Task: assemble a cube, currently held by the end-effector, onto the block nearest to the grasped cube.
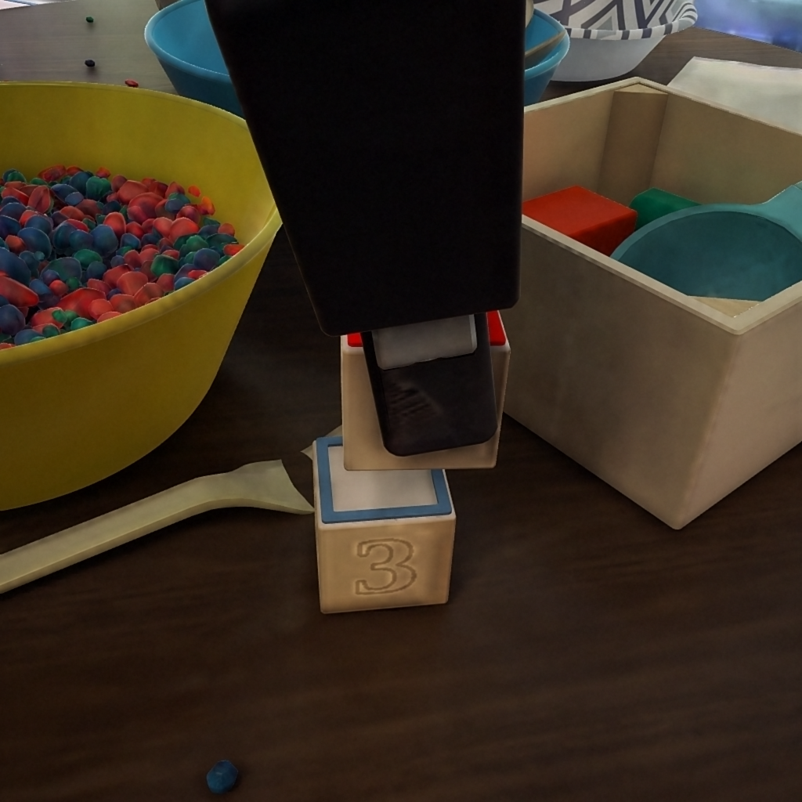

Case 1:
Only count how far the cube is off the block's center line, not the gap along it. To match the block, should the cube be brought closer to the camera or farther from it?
Farther
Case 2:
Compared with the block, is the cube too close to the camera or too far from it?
Too close
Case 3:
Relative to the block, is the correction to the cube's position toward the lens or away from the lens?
Away from the lens
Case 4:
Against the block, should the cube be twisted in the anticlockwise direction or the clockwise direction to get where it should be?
anticlockwise
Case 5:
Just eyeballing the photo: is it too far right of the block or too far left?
It's too far right.
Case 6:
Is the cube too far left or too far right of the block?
right
